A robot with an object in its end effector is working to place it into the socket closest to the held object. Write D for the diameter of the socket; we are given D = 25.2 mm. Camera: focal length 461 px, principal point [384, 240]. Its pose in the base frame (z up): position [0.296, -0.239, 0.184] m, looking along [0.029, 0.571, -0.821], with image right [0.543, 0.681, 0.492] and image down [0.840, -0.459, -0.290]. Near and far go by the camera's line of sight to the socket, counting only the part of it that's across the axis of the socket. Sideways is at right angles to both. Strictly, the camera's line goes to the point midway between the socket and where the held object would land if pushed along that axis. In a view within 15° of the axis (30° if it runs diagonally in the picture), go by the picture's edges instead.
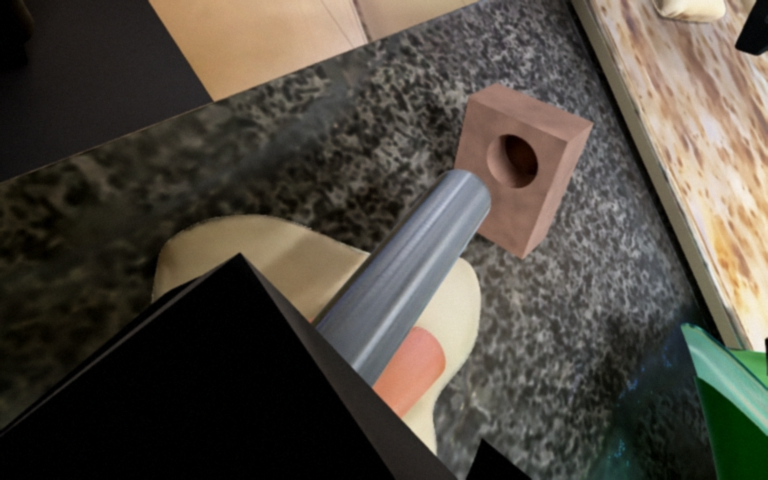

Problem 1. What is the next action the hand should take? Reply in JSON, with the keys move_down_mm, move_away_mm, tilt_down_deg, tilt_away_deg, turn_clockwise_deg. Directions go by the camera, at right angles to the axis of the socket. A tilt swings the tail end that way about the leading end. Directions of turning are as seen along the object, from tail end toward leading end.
{"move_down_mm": 0.1, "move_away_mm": 3.7, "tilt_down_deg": -11, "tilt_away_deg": 7, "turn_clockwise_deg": 0}

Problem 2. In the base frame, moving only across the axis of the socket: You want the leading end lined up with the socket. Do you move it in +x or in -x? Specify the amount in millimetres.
0 mm

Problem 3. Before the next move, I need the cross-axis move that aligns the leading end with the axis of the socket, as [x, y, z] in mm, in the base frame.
[0.3, 0.0, -3.7]

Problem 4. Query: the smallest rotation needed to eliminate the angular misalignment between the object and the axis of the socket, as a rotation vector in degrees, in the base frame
[7, 0, -11]

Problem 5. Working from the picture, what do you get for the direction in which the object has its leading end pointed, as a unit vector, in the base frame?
[-0.19, 0.97, -0.13]
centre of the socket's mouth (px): [511, 162]
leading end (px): [462, 195]
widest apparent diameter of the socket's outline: 57 px
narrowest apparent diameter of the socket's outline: 48 px
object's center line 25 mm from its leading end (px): [434, 231]
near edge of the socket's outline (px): [532, 147]
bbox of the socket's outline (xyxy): [486, 134, 537, 188]
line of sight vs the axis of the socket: 37 degrees
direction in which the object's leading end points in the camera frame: [0.50, -0.57, 0.66]
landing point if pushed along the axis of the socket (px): [517, 157]
